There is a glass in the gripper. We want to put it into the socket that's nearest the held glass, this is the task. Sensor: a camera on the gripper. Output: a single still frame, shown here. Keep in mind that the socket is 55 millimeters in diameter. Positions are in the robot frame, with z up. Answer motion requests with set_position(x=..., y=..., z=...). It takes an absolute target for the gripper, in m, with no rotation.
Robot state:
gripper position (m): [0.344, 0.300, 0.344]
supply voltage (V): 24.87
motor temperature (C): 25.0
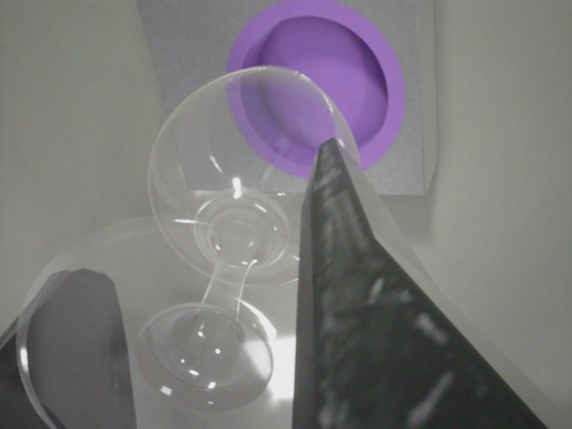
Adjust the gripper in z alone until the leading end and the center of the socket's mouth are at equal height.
set_position(x=0.344, y=0.300, z=0.331)
